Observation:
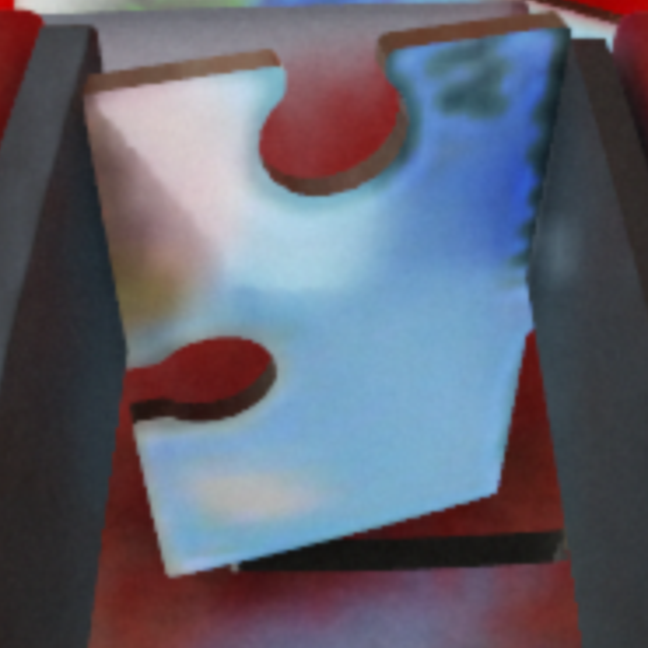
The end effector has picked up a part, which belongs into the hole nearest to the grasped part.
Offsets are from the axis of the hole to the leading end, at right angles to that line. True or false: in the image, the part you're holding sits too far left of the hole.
True
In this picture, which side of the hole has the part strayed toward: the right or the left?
It has strayed toward the left.
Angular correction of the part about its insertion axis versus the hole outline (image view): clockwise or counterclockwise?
clockwise
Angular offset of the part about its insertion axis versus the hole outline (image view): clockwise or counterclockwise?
counterclockwise
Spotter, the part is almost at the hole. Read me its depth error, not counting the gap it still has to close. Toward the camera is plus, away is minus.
+2 mm
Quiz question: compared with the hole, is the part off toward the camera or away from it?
Toward it
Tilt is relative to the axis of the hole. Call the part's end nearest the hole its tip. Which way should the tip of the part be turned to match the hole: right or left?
Right
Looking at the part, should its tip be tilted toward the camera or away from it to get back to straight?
away
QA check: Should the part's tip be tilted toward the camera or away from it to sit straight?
The tip should be tilted 4° away from the camera.
